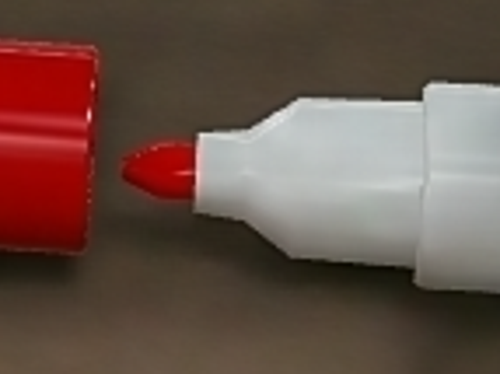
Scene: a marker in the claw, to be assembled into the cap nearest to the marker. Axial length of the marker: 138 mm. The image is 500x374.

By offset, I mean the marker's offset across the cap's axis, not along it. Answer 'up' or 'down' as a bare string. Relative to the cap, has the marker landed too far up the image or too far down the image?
down
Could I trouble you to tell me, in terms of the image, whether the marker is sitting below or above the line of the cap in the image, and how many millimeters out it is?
Below, 1.3 mm
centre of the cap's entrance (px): [92, 150]
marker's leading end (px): [121, 168]
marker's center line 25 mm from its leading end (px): [431, 185]
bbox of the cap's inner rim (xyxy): [86, 65, 98, 236]
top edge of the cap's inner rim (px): [98, 64]
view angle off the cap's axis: 89.8°
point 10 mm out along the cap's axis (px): [216, 159]
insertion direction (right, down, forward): [-1.00, -0.07, -0.02]
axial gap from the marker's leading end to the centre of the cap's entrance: 2.4 mm
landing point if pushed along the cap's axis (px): [91, 166]
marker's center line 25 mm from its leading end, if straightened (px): [431, 188]
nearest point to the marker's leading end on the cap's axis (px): [122, 152]
